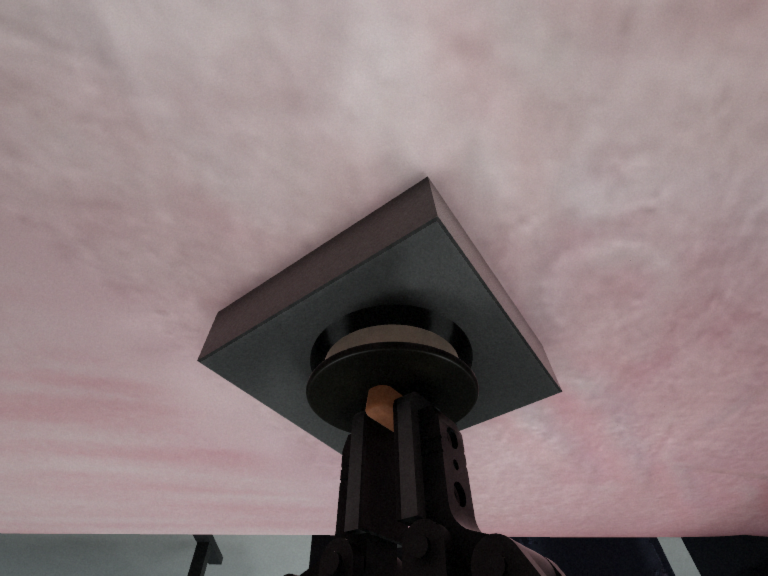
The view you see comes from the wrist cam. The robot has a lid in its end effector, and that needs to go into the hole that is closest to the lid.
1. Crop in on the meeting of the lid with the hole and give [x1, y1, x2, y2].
[240, 150, 530, 440]
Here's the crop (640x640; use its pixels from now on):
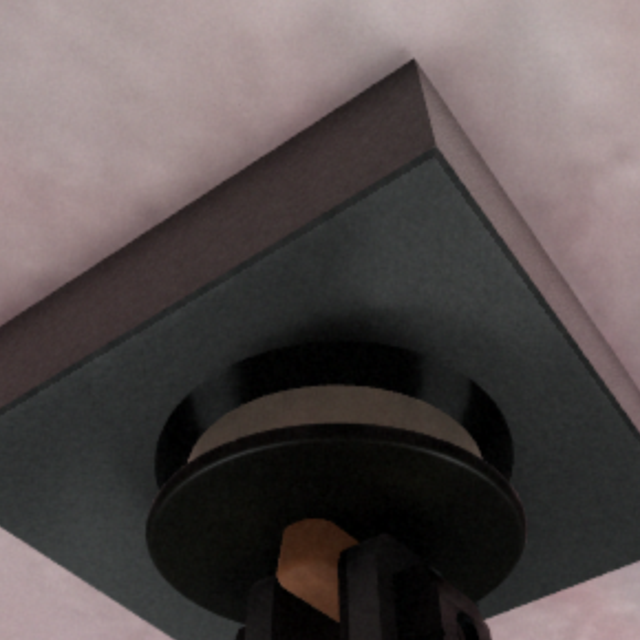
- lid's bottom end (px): (334, 478)
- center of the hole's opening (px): (334, 474)
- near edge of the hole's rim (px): (328, 341)
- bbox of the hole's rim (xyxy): [155, 341, 513, 577]
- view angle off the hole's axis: 50 deg
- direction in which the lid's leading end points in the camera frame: [0.00, -0.70, 0.71]
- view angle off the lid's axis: 55 deg
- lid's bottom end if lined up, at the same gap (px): (335, 488)
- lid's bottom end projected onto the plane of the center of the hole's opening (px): (334, 464)
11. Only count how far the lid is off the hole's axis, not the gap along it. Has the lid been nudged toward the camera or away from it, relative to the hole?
Toward it
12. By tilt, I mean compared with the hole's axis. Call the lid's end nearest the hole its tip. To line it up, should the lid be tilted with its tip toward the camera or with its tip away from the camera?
Tilt it 5° with its tip away from the camera.
